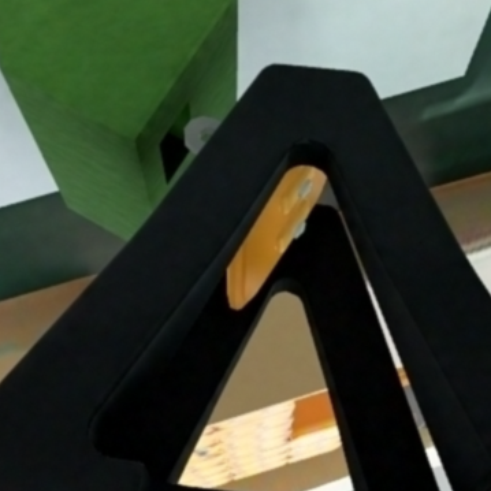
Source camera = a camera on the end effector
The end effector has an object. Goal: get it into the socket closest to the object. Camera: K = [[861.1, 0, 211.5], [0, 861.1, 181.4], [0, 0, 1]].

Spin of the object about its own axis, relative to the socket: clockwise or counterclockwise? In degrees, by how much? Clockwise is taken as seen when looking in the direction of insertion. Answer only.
8 degrees clockwise
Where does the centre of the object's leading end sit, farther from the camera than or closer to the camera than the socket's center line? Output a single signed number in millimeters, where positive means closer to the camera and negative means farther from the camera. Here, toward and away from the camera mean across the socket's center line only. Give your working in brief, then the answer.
Leading end at (189, 149), socket at (177, 144)
Gap along the axis ≈ 4.8 mm
Pushed straight in, it lands at (163, 136)
Its miss has a component of 16.7 px closer to the camera
Scale that way ≈ 1.72 px/mm
Offset = 16.7 / 1.72 = 9.7 mm
Answer: 9.7
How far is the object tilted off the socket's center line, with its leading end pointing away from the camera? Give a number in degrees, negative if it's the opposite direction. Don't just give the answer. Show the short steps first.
If it were straight, the object would be seen about 75° from end-on
It's seen about 70° from end-on
Its back end leans 75 - 70 = 5° closer to the camera, so its leading end points farther from the camera
Answer: 5
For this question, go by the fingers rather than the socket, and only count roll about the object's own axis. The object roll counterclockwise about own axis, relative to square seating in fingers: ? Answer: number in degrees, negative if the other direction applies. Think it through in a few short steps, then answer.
Across its leading end, its midline runs from (180, 161) to (198, 138)
Square in the fingers, that would run from (179, 161) to (198, 138)
So it's rolled about 1° counterclockwise
Answer: 1
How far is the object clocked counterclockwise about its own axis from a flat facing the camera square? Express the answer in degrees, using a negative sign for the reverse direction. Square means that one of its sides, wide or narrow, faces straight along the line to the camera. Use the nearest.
-28
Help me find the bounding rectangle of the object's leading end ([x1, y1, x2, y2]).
[177, 112, 199, 185]
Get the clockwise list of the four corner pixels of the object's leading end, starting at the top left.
(196, 112), (199, 162), (182, 185), (177, 135)
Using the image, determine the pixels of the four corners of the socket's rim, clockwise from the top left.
(188, 100), (193, 145), (166, 185), (159, 144)
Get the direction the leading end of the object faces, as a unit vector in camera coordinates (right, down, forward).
[-0.84, -0.45, 0.30]
